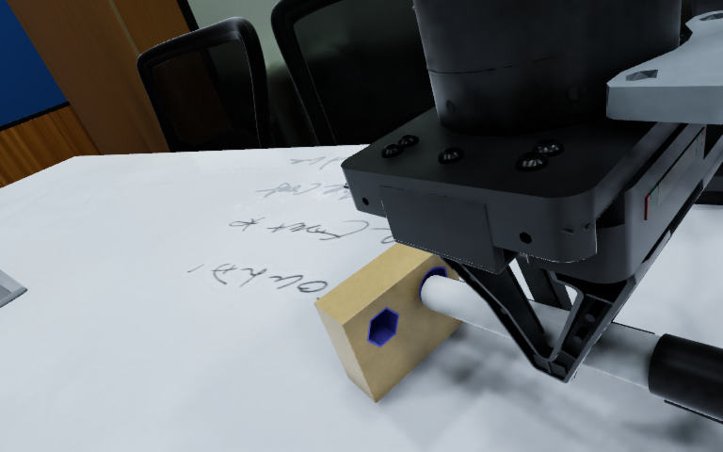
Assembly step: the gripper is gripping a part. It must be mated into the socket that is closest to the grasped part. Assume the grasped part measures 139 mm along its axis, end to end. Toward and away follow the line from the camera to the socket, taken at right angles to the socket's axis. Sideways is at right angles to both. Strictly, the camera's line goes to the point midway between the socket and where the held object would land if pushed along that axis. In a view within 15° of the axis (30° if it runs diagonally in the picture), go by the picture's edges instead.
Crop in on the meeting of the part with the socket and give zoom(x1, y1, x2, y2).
zoom(400, 220, 550, 370)
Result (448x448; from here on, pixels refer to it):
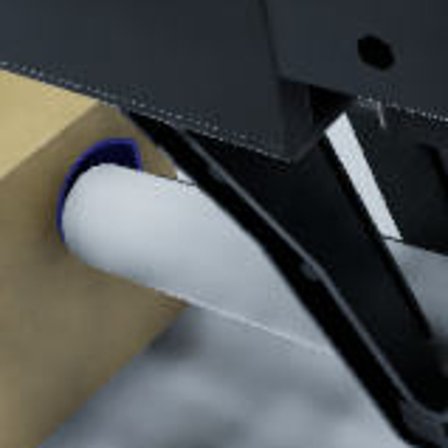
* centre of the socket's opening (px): (102, 194)
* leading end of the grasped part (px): (93, 211)
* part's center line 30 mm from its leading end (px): (243, 259)
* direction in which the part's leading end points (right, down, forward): [-0.60, -0.11, 0.79]
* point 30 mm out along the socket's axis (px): (246, 263)
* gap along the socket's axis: 2.5 mm
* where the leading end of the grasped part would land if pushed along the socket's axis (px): (83, 206)
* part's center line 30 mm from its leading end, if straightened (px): (239, 284)

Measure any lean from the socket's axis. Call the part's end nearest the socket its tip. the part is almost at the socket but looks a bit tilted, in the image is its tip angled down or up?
its tip is angled down.

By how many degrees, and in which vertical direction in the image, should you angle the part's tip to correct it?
7° up

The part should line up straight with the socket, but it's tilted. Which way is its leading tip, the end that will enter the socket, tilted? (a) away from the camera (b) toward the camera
a

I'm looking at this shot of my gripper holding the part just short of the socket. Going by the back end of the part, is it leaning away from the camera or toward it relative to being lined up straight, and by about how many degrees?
Toward the camera, 3°

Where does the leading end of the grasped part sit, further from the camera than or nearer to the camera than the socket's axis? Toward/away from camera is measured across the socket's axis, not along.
nearer

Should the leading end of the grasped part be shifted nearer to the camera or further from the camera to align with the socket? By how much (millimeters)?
further, 3.2 mm
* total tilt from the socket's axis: 7 degrees
